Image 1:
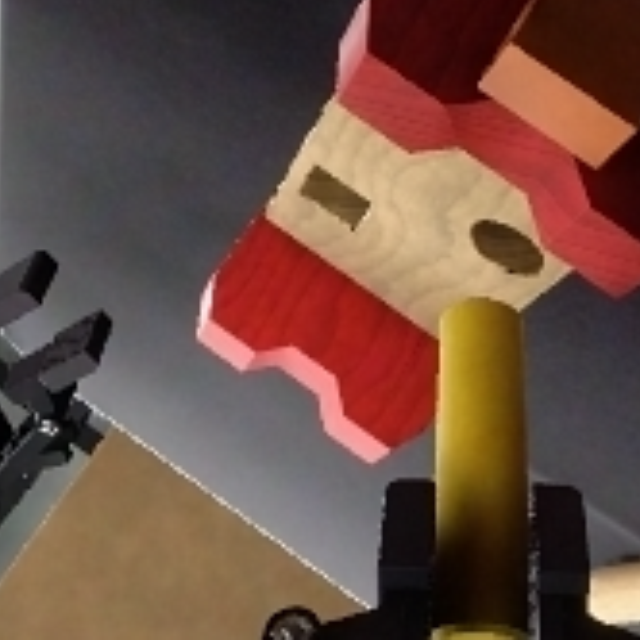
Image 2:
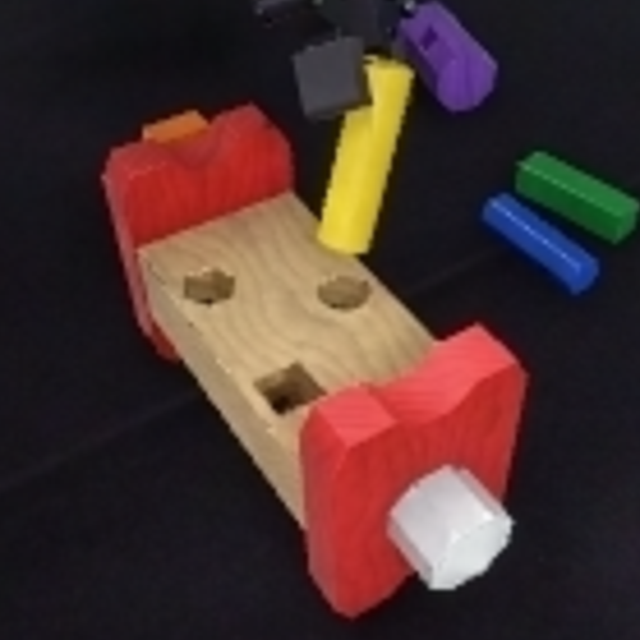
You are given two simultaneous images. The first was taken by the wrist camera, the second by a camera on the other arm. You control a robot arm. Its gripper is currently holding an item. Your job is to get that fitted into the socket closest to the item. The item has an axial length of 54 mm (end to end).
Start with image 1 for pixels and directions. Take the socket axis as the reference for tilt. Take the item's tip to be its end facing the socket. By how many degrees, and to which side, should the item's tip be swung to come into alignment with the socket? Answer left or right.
24.4 degrees, right
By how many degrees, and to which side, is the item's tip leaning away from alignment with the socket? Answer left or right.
24.4 degrees, left
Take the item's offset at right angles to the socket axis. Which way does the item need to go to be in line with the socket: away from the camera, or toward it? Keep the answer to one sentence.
It needs to go away from the camera.
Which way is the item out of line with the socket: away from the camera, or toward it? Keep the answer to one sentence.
It is out of line toward the camera.
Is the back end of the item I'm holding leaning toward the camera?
Yes.
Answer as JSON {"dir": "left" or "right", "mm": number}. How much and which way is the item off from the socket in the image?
{"dir": "right", "mm": 2.0}
